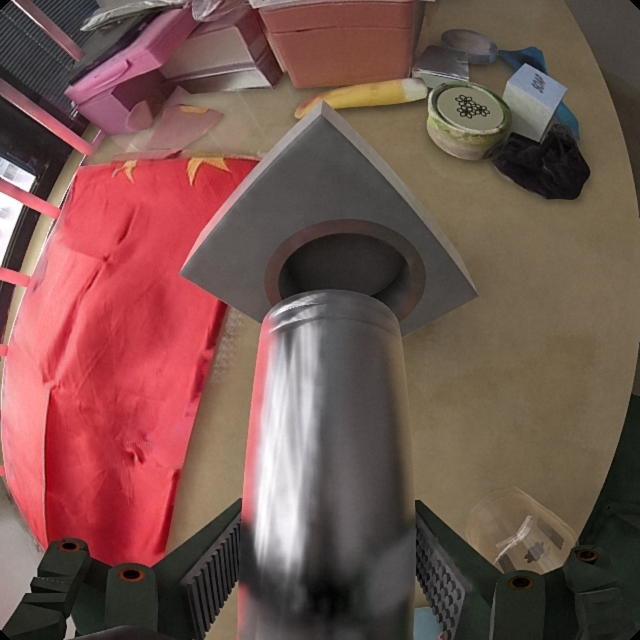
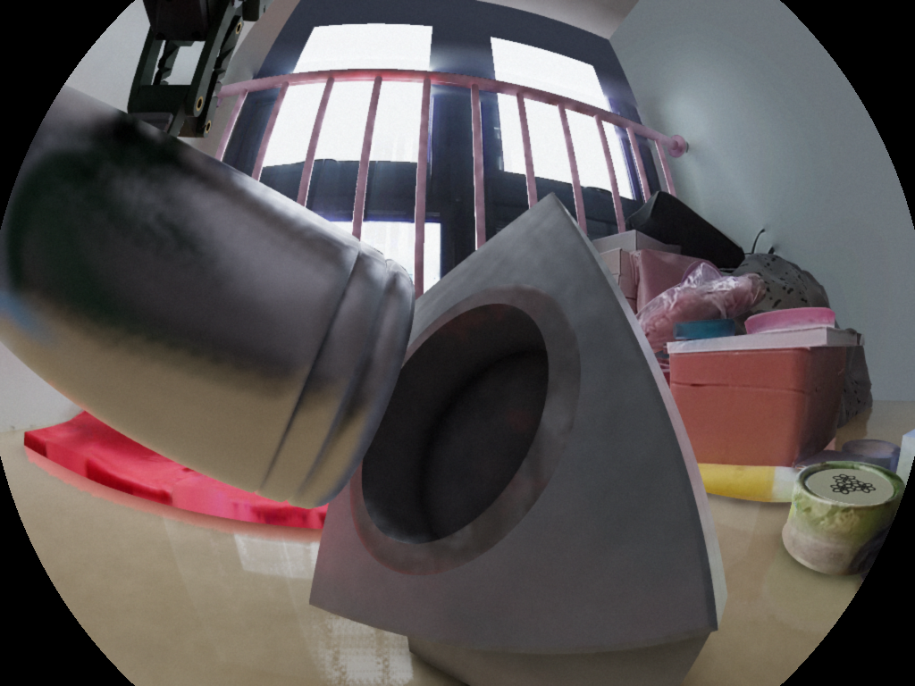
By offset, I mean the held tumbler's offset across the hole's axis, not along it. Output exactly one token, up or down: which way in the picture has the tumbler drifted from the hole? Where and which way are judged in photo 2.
down
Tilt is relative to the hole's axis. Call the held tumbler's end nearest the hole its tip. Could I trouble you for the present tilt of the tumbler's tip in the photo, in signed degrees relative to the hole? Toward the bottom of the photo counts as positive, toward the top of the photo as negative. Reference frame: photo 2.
-7°
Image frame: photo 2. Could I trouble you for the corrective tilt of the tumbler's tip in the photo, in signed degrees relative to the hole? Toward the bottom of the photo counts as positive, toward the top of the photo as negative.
+7°
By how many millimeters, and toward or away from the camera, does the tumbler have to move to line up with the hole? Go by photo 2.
8.0 mm toward the camera.
